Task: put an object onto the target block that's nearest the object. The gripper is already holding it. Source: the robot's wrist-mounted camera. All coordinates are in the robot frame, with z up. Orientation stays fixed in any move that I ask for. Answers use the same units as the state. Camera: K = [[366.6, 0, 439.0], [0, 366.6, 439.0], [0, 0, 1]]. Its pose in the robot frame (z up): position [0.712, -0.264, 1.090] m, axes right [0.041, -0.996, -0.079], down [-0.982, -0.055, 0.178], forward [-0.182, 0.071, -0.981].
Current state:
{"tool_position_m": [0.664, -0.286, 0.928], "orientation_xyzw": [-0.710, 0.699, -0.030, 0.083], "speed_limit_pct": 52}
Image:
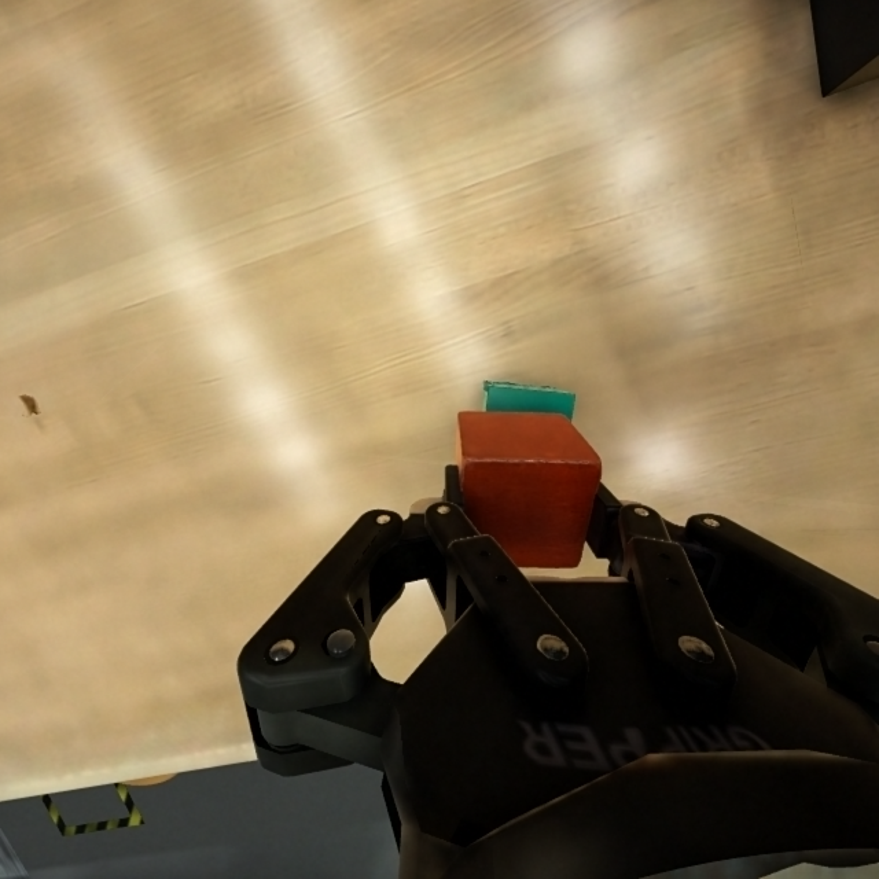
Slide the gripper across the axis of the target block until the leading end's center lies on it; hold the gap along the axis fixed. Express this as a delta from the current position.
[0.012, -0.010, 0.000]
